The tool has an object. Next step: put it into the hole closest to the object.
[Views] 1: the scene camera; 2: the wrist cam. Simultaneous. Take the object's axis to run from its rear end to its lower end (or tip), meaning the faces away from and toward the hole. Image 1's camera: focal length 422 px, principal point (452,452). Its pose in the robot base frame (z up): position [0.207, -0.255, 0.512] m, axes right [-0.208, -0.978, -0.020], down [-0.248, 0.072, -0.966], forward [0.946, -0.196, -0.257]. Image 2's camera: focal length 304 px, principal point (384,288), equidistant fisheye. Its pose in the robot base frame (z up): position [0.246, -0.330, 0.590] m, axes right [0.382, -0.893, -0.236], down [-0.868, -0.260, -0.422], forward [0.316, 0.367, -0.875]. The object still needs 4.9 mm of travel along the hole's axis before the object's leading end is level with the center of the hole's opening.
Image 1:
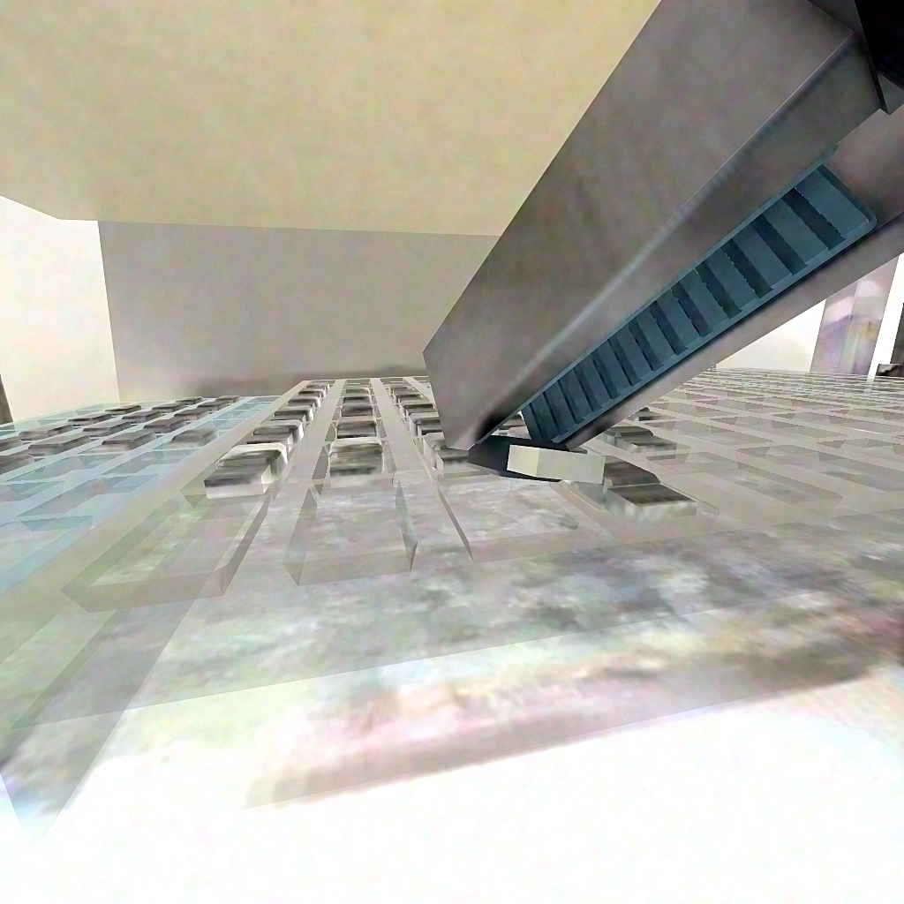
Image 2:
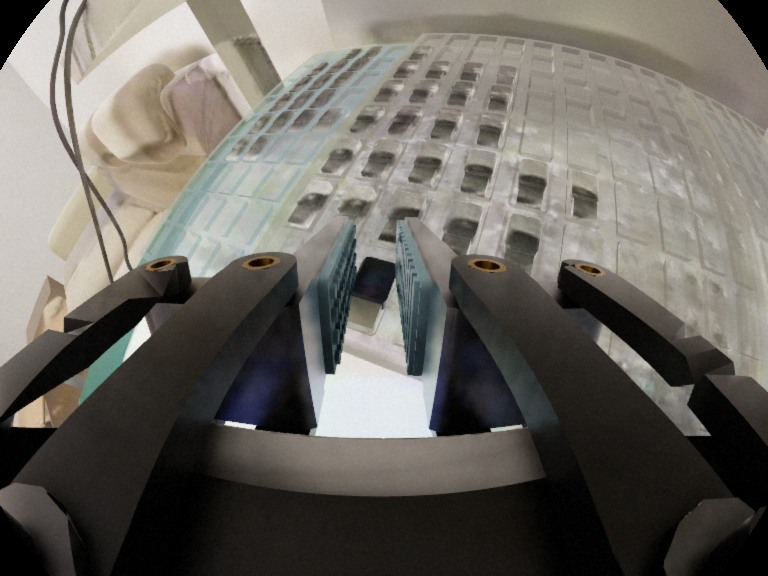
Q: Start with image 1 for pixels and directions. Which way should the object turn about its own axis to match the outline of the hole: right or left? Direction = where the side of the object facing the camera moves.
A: Left
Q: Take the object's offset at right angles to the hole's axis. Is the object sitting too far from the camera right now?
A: No
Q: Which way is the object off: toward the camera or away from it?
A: Toward the camera, 2.4 mm.
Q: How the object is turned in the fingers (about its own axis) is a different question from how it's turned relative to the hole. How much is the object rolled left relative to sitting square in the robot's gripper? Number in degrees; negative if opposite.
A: 18
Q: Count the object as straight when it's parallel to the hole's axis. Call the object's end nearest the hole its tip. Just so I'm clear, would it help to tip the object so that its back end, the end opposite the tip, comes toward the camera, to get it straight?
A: Yes
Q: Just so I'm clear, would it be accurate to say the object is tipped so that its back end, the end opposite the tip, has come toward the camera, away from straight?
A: No
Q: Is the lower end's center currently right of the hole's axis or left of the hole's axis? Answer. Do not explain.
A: Right
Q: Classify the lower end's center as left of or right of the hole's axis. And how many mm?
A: 5.5 mm right
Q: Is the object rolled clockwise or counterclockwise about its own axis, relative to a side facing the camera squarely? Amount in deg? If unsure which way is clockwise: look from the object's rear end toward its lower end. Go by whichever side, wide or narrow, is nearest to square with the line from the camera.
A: 29 degrees counterclockwise
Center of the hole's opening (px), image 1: (495,496)
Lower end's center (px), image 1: (524,477)
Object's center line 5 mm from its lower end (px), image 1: (527,451)
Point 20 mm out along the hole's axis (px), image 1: (495,395)
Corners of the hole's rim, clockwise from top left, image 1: (432,475), (512,468), (584,528), (468,541)
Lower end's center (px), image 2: (370,297)
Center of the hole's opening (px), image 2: (368,290)
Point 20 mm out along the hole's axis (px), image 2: (352,267)
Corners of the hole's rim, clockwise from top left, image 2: (364,251), (405,261), (372,336), (330,321)
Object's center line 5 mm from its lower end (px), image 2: (370,291)
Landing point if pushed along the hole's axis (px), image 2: (373,302)
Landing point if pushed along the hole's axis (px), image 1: (523,502)
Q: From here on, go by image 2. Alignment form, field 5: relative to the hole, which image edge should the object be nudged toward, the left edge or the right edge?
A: Left edge
